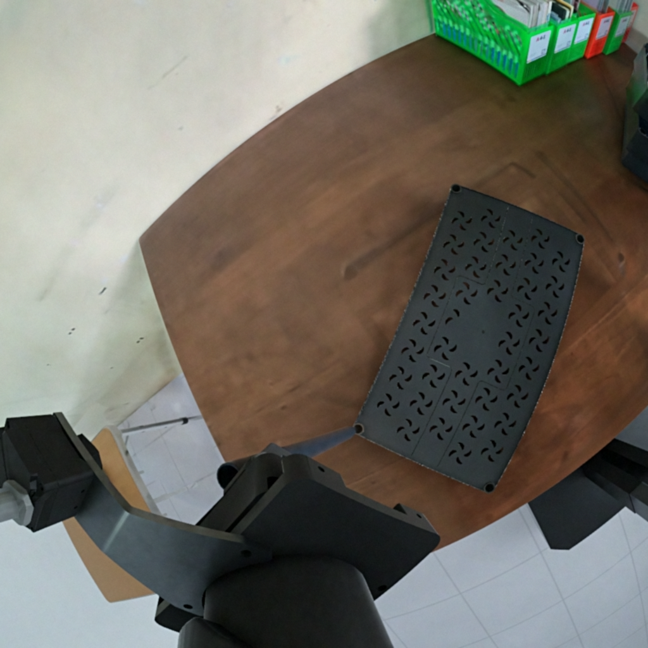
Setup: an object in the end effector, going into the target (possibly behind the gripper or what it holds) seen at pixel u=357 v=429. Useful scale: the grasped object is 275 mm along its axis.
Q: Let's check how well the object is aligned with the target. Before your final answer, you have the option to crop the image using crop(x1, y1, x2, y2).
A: crop(310, 380, 410, 480)
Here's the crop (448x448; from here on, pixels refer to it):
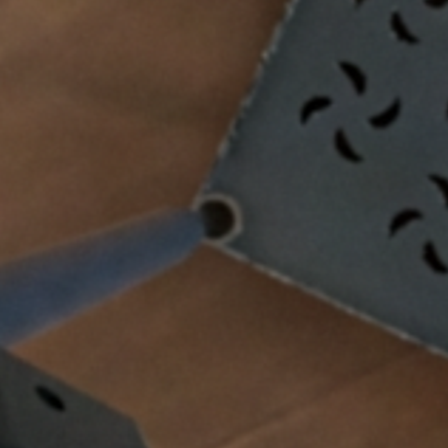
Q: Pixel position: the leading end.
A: (183, 229)
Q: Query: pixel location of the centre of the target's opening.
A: (214, 219)
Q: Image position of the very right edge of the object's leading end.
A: (204, 230)
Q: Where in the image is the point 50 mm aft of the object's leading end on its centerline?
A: (141, 247)
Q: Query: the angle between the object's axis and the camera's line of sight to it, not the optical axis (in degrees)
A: 13.1°
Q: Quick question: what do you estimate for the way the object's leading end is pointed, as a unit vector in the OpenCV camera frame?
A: [0.29, 0.23, 0.93]
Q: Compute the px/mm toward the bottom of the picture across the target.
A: 3.1
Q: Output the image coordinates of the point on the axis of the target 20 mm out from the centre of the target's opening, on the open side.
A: (200, 232)
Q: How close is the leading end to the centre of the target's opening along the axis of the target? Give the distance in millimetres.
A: Unclear from this far: roughly 23 to 69 mm. A closer look would help.
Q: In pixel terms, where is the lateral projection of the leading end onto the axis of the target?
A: (190, 241)
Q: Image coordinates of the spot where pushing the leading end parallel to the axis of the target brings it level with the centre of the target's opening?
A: (207, 208)
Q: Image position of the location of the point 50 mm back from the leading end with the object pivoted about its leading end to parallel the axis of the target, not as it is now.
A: (136, 267)
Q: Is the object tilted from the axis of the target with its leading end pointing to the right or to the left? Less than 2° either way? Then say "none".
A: none
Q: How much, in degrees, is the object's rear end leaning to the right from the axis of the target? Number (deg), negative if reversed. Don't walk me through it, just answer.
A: +1.4
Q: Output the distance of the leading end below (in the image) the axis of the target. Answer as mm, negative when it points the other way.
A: -3.4
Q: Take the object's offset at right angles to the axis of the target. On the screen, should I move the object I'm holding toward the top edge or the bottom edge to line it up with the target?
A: bottom
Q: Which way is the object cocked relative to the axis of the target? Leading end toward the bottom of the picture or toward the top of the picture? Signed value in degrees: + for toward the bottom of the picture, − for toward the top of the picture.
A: +6.2
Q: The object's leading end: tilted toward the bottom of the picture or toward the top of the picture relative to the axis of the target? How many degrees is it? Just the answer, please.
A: Down, 6.2°
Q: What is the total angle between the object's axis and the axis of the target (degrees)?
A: 6.4°
